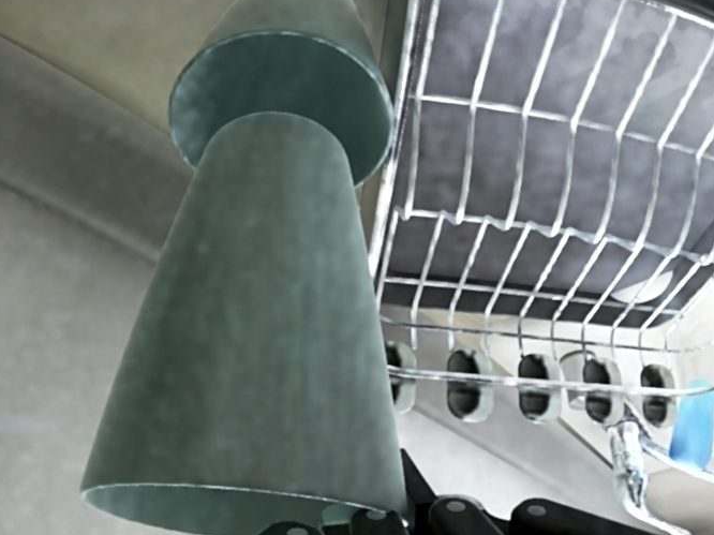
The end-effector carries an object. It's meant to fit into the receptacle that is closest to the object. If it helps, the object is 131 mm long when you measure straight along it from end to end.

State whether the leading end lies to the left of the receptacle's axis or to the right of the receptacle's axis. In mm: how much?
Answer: right, 0.6 mm

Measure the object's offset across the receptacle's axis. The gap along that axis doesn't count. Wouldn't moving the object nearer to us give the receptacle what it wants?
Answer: Yes

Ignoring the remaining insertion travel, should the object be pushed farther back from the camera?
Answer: No.

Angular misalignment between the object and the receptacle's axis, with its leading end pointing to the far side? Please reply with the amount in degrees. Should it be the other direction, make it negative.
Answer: -3.5

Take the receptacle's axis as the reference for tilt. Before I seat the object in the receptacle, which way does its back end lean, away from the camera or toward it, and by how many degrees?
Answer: Away from the camera, by 3.5 degrees.

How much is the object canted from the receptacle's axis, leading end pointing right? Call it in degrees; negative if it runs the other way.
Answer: -0.9
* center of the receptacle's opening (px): (279, 128)
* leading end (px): (276, 161)
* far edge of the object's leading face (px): (270, 205)
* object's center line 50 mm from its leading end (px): (264, 269)
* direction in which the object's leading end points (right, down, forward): [0.07, -0.92, 0.39]
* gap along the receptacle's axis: 15.6 mm
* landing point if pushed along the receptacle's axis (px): (279, 136)
